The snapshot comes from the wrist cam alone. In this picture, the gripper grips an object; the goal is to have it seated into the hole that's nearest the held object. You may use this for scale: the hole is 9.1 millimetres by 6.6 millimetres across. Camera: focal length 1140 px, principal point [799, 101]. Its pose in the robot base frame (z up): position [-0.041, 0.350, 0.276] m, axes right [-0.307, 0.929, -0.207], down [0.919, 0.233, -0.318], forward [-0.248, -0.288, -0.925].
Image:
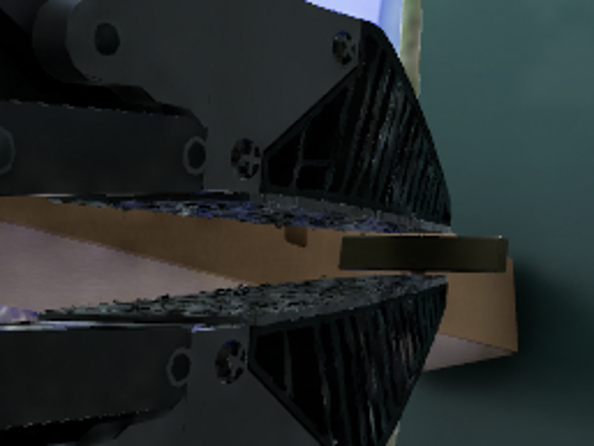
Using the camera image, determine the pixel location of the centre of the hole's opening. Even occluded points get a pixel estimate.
[296, 221]

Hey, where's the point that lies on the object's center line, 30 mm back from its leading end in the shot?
[503, 255]

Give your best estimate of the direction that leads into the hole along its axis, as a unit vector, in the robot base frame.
[0.45, -0.89, 0.00]

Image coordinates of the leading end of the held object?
[344, 252]

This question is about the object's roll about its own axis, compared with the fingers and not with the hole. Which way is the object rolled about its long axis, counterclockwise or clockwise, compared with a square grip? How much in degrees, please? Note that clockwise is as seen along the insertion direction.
Hard to tell from this view: somewhere between 13° clockwise and 15° counterclockwise. A closer look or another angle would help.

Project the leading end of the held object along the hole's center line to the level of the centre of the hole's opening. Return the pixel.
[273, 267]

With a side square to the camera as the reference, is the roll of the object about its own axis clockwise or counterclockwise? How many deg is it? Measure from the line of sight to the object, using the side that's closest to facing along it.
Can't tell exactly from this view: somewhere between 21° clockwise and 8° counterclockwise. I'd look again from closer, or from another side.

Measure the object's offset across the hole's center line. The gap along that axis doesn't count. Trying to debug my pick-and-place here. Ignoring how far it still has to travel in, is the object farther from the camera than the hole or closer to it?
Closer

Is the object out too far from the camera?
No

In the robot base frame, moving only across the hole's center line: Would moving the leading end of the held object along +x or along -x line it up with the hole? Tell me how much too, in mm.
-x, 9.0 mm

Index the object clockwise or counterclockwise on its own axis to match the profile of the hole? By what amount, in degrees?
Hard to tell from this view: somewhere between 23° clockwise and 6° counterclockwise. I'd look again from closer, or from another side.

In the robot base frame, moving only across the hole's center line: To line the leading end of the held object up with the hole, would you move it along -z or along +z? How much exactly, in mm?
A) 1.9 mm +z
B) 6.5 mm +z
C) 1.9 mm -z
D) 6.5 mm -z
D

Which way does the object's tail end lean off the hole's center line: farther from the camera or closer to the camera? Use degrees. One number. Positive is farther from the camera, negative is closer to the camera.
-3

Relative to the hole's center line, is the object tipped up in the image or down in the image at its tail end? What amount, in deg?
Down, 11°

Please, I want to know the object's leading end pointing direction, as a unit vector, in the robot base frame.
[0.27, -0.96, 0.02]

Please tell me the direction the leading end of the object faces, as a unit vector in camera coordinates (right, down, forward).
[-0.98, 0.01, 0.19]

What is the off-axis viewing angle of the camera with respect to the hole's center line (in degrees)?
57°

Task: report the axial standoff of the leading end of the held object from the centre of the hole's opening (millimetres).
13.9 mm
